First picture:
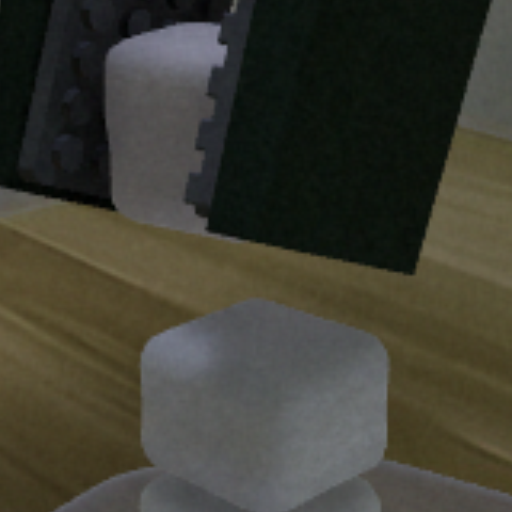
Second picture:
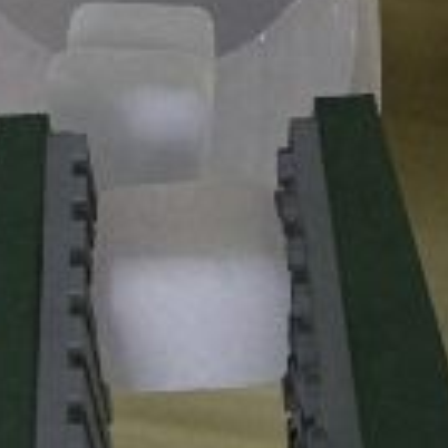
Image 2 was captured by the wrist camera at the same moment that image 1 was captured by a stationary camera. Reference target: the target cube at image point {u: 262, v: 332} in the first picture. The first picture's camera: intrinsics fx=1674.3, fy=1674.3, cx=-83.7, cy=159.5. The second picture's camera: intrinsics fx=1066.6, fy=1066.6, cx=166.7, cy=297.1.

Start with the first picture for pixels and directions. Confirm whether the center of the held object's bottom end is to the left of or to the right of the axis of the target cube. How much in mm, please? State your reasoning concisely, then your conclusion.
Leading end at (219,219), target cube at (262,332)
Gap along the axis ≈ 8.3 mm
Pushed straight on, it lands at (221,308)
Its miss has a component of 41.2 px to the left
Scale that way ≈ 11.77 px/mm
Offset = 41.2 / 11.77 = 3.5 mm
Answer: Left, 3.5 mm
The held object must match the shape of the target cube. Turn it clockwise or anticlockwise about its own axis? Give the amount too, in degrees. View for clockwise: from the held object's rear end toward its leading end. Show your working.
Across its leading end, its midline runs from (149,205) to (295,234)
Matched to the target cube, that would run from (156,202) to (288,237)
So it's rolled about 7° anticlockwise
Answer: Clockwise, 7°
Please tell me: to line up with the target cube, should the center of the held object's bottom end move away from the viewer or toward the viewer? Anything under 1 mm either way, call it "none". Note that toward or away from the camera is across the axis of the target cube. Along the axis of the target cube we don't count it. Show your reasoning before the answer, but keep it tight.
The first picture: leading end at (219,219), target cube at (262,332)
The second picture: leading end at (187,233), target cube at (124,173)
Let g be the gap along the axis, d the offset away from the first picture's camera, and s the offset to the right in the first picture
s ≈ -3.5 mm
In the first picture it looks 9.7 mm out along the axis: 0.92 g + 0.38 d = 9.7
In the second picture it looks 6.3 mm across the axis (right is positive): 0.74 d - 0.68 s = 6.3
Solving: g = 8.4 mm, d = 5.3 mm
Answer: Toward
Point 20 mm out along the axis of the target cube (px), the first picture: (260,104)
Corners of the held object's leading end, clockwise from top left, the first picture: (105,224), (191,187), (336,214), (251,255)
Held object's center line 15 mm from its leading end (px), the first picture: (211,50)
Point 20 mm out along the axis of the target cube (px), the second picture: (112,290)
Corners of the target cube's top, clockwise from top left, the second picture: (44,96), (206,104), (196,242), (48,236)
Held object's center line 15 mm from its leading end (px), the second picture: (192,329)
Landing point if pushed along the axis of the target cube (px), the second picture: (187,189)
